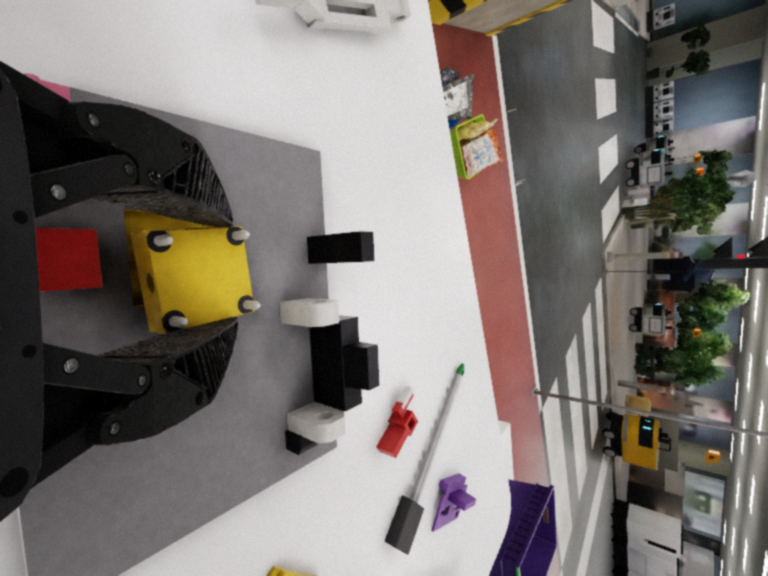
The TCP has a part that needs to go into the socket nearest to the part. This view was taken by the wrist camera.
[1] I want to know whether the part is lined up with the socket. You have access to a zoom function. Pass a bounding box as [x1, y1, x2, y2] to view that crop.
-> [70, 100, 340, 370]
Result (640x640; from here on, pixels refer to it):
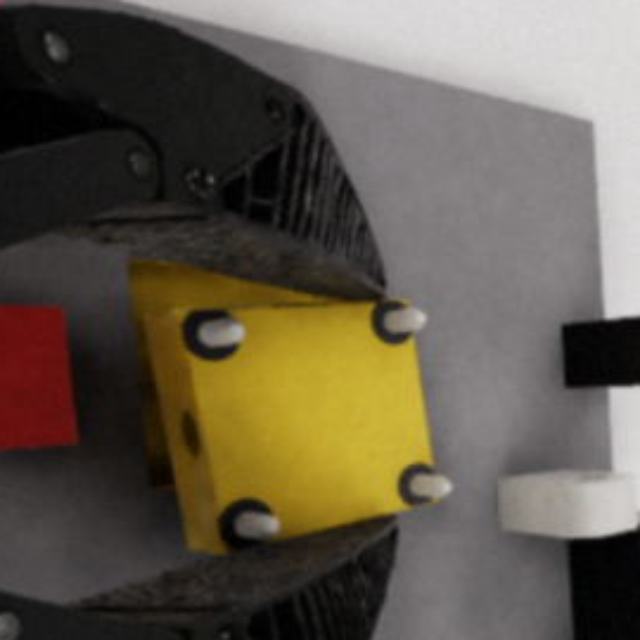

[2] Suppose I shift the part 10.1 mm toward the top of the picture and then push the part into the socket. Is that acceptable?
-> No. Turn the part 4 degrees clockwise, as seen from its tail end. Then make that move, and push it straight in.

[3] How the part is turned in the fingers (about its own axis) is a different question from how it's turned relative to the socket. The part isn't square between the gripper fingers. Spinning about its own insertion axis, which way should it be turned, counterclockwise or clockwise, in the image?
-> clockwise

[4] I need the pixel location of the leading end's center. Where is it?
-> (282, 417)

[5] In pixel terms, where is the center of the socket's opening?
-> (263, 372)

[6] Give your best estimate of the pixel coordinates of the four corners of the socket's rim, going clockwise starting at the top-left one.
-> (124, 255), (358, 270), (374, 467), (149, 493)

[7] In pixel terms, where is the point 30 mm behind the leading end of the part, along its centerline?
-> (351, 416)

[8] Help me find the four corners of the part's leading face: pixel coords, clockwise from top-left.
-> (140, 318), (365, 306), (396, 497), (185, 547)

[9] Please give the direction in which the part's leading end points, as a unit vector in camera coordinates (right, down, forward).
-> [-0.78, -0.01, 0.62]

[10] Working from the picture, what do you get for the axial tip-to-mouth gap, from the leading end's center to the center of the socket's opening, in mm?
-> 8.8 mm

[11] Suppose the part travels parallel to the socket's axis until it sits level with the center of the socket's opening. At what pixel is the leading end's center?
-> (265, 417)
